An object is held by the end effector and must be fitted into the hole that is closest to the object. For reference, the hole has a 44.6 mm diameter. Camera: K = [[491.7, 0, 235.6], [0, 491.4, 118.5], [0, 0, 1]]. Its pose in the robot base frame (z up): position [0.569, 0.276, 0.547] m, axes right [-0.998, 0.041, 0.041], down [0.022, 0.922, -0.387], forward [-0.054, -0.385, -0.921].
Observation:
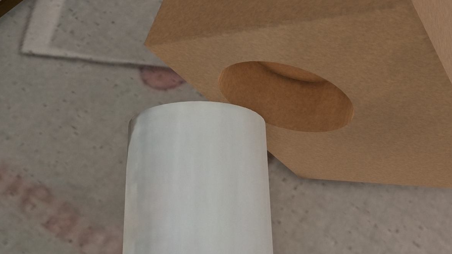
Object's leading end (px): x=197, y=127
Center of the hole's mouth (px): x=283, y=100
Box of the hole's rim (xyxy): [217, 61, 354, 132]
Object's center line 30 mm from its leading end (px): x=198, y=225
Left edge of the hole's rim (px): x=217, y=78
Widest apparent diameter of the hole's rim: 141 px
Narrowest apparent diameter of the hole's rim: 62 px
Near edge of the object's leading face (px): x=200, y=100
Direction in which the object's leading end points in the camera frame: [-0.04, -0.93, 0.36]
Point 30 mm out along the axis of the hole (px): x=258, y=187
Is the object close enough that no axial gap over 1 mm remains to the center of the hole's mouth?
No
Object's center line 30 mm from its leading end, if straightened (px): x=164, y=219
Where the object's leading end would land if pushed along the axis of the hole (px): x=214, y=79
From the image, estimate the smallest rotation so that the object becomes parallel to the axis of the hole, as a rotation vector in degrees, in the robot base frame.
[2, -1, -19]
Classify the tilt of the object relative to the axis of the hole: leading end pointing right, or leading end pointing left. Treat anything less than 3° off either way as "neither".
Left
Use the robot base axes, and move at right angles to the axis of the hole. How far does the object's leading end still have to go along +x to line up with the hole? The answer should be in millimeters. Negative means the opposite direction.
-22.0
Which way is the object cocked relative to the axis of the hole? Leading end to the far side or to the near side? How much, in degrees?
Near side, 0.5°
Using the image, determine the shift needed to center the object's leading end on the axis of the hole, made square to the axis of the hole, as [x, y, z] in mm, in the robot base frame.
[-22.0, 7.6, -0.7]
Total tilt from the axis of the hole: 18.9°
